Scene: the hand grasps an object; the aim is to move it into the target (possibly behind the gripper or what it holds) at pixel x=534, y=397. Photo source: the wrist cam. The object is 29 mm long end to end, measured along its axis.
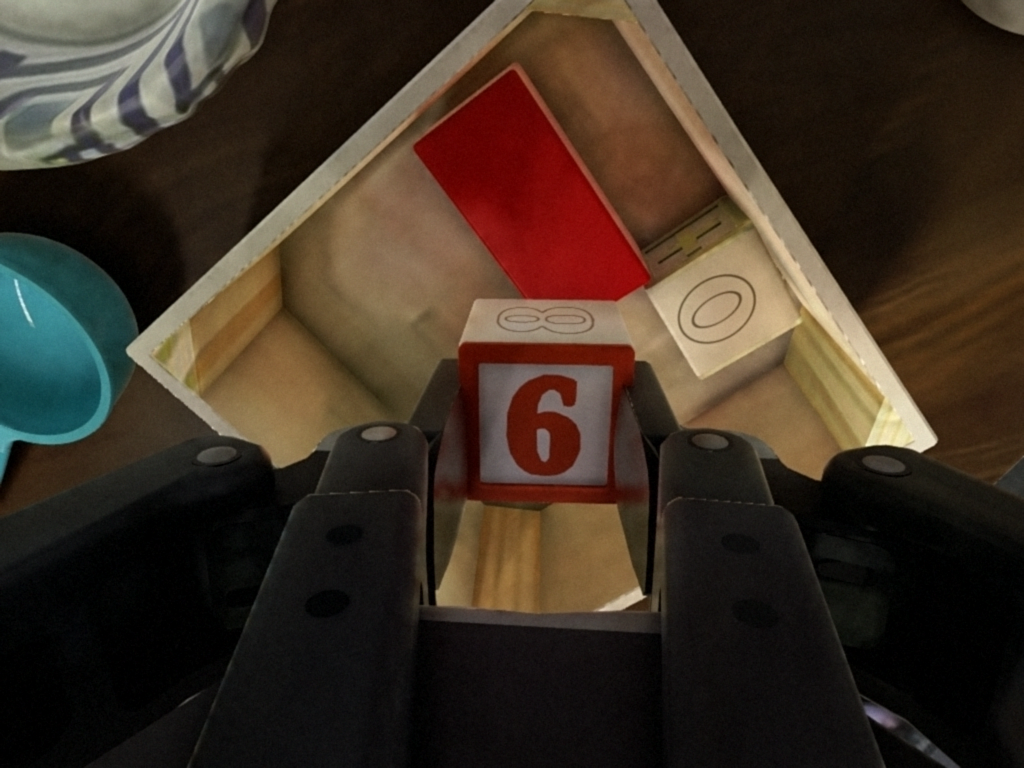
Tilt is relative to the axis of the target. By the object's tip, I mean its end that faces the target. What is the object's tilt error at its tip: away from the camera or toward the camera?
The tip is off by 7° away from the camera.
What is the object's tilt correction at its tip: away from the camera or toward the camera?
The tip needs 7° toward the camera.
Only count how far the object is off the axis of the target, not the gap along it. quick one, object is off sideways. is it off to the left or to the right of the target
to the right
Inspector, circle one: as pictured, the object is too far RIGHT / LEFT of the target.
Right
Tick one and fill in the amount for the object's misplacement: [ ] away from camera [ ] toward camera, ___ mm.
Toward camera, 12.3 mm
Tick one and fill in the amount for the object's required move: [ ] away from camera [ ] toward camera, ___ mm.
Away from camera, 12.3 mm
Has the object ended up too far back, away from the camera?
No
